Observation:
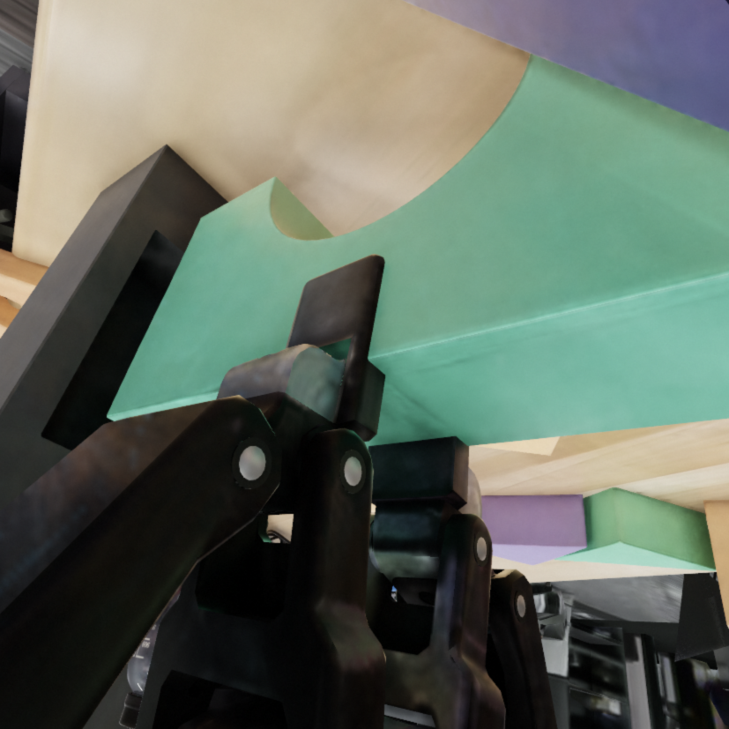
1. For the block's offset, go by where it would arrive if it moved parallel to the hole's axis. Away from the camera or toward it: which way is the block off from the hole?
away

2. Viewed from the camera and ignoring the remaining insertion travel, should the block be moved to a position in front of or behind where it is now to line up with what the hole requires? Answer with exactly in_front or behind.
in_front

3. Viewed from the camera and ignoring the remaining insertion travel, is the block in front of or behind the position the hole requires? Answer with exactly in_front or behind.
behind
